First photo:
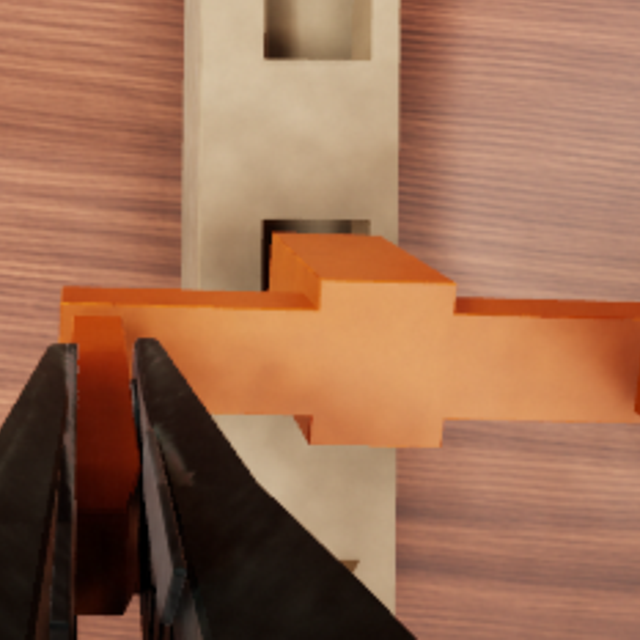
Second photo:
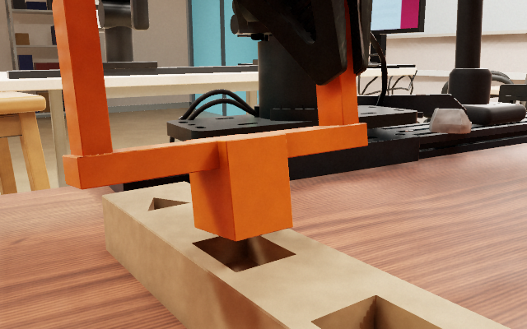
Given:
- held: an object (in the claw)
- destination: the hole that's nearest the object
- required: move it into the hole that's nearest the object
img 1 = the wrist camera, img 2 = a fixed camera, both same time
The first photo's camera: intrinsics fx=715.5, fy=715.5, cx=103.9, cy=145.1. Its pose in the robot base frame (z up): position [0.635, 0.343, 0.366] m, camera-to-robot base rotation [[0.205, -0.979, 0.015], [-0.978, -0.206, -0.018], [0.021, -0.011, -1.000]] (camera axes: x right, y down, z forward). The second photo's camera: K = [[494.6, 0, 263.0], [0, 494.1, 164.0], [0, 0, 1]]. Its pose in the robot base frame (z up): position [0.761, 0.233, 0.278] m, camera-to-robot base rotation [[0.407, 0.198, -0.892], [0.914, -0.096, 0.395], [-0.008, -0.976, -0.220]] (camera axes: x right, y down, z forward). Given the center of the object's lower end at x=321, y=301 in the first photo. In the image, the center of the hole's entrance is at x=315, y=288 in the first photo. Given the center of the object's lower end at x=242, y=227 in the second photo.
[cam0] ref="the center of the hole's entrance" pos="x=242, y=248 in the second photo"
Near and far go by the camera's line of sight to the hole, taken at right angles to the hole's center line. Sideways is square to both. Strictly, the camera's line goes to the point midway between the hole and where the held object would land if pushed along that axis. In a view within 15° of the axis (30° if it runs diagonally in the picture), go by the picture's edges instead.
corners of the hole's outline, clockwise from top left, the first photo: x=262, y=218, x=370, y=220, x=369, y=357, x=260, y=356
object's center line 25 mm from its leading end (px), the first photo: x=369, y=351
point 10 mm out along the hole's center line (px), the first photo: x=331, y=297
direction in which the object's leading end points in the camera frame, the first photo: [-0.02, -0.12, 0.99]
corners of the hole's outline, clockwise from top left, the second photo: x=191, y=243, x=247, y=229, x=296, y=254, x=236, y=272
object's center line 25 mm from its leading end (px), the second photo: x=235, y=153
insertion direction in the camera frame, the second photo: [0.01, 0.98, 0.22]
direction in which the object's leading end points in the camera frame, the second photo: [0.08, 0.99, 0.11]
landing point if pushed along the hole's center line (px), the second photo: x=242, y=246
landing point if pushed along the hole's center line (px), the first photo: x=311, y=294
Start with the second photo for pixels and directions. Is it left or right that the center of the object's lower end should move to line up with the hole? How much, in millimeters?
0.1 mm left
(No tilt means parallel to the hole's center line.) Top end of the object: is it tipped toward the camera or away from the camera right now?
away
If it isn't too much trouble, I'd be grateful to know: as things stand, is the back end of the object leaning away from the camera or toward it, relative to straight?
Away
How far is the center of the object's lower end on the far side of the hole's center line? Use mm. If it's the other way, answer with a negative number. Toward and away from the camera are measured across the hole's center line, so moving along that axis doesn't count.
1.6
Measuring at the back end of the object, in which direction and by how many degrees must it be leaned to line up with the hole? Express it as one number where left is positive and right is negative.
-4°
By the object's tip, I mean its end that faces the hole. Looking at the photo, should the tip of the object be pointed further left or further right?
It should be pointed further left.
